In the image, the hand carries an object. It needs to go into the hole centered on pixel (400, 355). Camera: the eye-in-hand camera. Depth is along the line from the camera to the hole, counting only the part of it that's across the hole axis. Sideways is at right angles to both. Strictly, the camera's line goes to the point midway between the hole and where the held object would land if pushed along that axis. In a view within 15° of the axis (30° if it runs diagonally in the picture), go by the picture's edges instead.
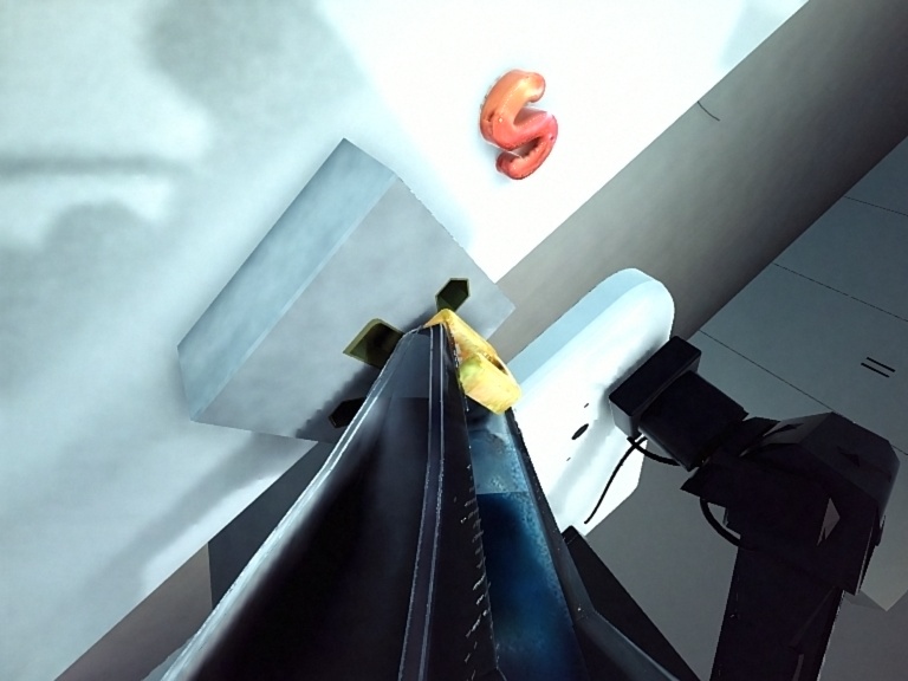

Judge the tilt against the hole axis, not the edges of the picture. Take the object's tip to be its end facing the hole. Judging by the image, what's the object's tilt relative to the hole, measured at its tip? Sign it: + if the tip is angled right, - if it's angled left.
8°
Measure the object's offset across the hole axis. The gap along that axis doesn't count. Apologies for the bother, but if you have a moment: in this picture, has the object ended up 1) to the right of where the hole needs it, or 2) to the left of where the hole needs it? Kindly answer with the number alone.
1
